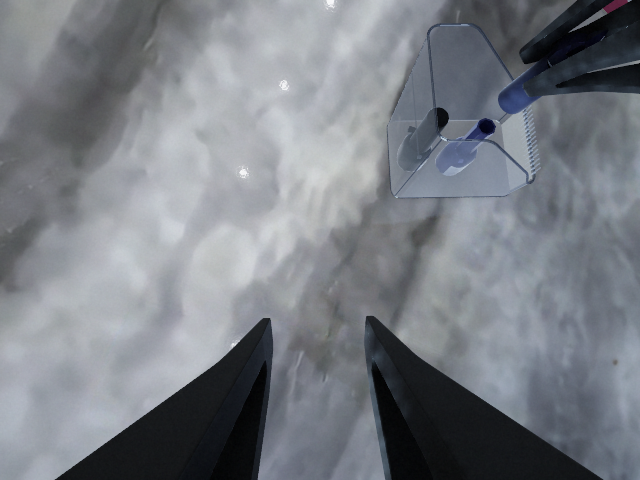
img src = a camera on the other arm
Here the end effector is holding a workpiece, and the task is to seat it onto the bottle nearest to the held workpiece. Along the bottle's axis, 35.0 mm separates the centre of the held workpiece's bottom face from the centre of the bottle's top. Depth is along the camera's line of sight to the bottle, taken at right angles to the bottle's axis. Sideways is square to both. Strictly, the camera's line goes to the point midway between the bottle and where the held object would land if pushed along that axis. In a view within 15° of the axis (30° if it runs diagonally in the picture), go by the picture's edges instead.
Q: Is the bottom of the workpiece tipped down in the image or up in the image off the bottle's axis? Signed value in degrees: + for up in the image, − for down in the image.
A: +6
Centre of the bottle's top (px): (486, 126)
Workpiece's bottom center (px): (510, 101)
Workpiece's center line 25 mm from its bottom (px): (539, 79)
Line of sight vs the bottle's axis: 40°
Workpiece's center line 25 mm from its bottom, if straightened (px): (535, 76)
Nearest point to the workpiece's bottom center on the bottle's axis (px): (513, 100)
